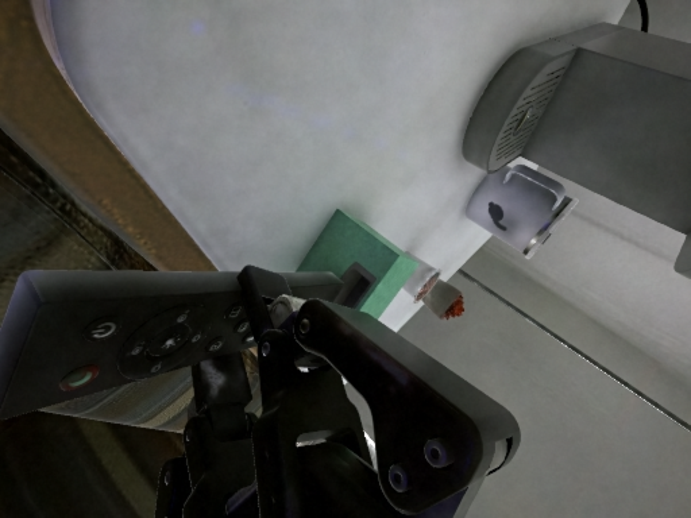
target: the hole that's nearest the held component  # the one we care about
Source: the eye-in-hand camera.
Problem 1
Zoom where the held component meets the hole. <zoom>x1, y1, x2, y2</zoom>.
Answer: <zoom>90, 110, 450, 470</zoom>
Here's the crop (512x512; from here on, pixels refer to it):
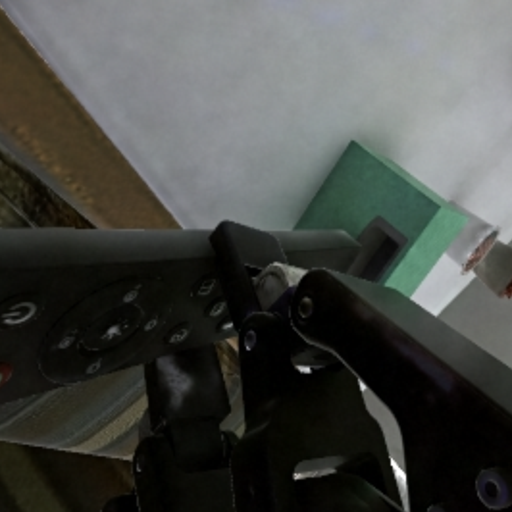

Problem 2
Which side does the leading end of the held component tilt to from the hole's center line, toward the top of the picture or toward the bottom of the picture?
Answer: Up

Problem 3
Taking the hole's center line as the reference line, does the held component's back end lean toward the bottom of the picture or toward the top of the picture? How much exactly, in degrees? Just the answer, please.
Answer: 4 degrees down

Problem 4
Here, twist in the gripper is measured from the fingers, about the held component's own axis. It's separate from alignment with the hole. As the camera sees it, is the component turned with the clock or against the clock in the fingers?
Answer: against

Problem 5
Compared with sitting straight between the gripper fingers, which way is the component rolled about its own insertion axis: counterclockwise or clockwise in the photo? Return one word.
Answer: counterclockwise

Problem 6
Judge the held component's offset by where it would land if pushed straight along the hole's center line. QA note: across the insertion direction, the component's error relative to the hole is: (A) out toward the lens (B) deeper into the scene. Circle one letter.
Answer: B

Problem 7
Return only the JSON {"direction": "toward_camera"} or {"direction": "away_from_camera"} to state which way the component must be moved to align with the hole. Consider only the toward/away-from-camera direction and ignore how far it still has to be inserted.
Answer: {"direction": "toward_camera"}

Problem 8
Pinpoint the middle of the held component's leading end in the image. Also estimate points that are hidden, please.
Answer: x=331, y=269

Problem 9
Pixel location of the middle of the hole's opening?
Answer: x=361, y=268

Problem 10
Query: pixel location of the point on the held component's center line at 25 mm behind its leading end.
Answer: x=301, y=273

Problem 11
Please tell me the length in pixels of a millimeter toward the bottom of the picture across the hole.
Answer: 2.2

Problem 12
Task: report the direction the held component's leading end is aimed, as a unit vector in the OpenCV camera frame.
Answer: [0.46, 0.04, 0.89]

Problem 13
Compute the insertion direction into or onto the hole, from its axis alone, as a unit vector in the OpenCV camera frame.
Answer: [0.47, 0.11, 0.88]

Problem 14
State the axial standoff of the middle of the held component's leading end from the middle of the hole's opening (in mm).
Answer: 2.0

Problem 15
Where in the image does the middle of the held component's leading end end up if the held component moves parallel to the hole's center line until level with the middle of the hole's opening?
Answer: x=333, y=269

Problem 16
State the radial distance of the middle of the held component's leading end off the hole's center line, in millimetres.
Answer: 14.9
